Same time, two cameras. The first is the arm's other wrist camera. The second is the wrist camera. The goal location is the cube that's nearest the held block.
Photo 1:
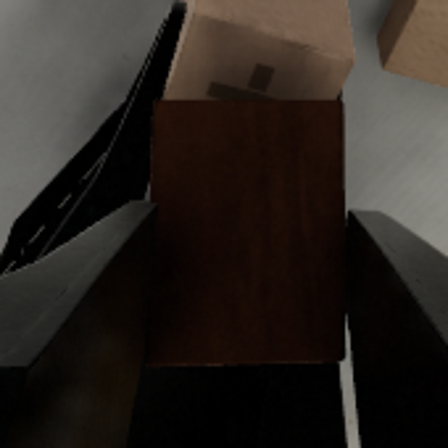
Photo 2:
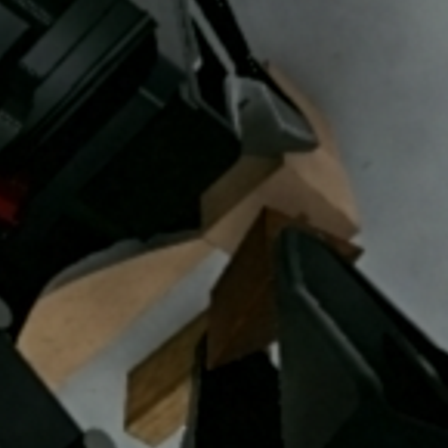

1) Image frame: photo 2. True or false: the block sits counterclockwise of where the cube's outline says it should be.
True.
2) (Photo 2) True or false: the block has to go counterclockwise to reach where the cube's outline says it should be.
False.
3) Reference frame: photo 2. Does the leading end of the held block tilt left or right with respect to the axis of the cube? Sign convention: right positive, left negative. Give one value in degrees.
3
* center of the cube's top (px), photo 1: [251, 100]
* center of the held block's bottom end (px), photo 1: [249, 159]
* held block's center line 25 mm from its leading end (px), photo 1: [246, 293]
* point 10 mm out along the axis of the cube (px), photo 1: [249, 137]
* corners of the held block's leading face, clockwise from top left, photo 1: [153, 96], [344, 97], [332, 213], [166, 215]
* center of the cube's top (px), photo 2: [283, 234]
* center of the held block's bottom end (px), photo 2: [285, 269]
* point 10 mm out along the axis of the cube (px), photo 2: [286, 257]
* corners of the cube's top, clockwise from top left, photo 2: [200, 237], [286, 162], [364, 231], [280, 298]
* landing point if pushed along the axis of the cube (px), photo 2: [280, 234]
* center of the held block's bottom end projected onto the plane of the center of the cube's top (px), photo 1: [253, 103]
